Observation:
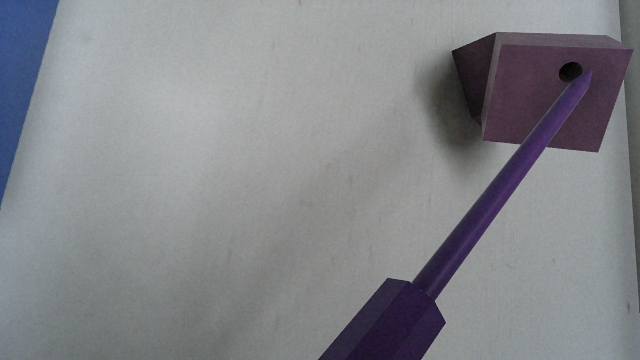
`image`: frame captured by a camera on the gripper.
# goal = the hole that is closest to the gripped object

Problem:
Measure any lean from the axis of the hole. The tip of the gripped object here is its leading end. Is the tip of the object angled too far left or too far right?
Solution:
Too far right
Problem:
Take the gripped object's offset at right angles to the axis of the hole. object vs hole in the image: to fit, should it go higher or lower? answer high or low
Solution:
low
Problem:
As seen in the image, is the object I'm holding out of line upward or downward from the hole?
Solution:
upward
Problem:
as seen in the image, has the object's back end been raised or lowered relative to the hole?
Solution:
it's been lowered.
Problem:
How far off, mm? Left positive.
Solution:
-3.2 mm
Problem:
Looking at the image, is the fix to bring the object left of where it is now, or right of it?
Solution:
The fix is to bring it left.
